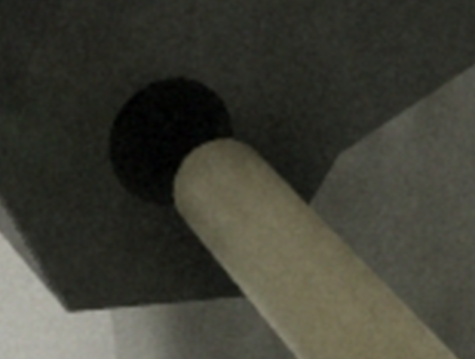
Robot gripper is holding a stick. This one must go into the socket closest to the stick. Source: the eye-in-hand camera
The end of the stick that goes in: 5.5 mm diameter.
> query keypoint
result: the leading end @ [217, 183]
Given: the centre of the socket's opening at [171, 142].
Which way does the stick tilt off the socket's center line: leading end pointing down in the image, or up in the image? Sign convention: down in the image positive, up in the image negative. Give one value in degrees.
-1
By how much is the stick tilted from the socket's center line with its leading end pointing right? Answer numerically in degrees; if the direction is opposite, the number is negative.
4
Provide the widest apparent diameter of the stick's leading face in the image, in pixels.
98
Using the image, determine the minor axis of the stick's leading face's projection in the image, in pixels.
88
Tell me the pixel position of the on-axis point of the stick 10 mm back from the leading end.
[275, 247]
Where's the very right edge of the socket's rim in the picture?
[233, 134]
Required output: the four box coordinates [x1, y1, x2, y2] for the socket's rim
[108, 77, 233, 205]
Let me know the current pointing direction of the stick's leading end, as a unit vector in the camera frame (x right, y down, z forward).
[-0.33, -0.42, 0.84]
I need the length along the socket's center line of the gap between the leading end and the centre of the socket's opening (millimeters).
1
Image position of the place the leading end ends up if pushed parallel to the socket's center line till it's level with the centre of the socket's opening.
[210, 176]
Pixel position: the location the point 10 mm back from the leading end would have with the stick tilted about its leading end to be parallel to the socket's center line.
[286, 241]
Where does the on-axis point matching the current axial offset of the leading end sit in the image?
[179, 148]
